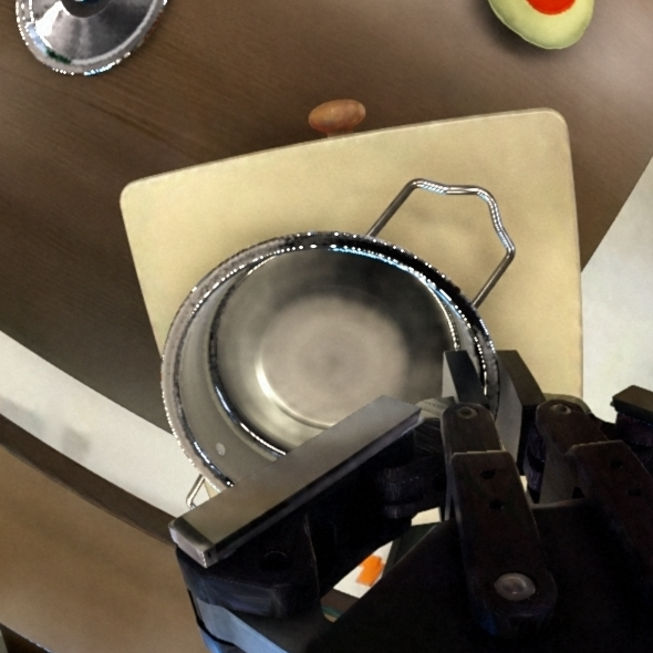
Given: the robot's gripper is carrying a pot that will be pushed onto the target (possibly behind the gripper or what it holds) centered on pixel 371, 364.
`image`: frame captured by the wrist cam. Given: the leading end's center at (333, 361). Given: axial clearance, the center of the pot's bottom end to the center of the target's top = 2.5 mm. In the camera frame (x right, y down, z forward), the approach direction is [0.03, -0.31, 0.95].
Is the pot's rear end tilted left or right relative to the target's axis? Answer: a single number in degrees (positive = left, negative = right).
-0.1
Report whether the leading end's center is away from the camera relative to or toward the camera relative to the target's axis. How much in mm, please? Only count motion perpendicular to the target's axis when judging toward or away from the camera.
Toward, 1.0 mm
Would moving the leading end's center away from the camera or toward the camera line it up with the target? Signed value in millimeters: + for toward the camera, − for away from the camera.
-1.0
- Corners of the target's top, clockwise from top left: (112, 189), (567, 108), (581, 496), (225, 542)
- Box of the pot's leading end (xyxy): [211, 237, 459, 464]
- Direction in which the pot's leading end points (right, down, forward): [0.03, -0.30, 0.95]
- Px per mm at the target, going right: 3.0
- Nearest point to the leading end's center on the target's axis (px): (371, 367)
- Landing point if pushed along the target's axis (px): (334, 358)
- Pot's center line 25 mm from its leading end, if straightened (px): (327, 397)
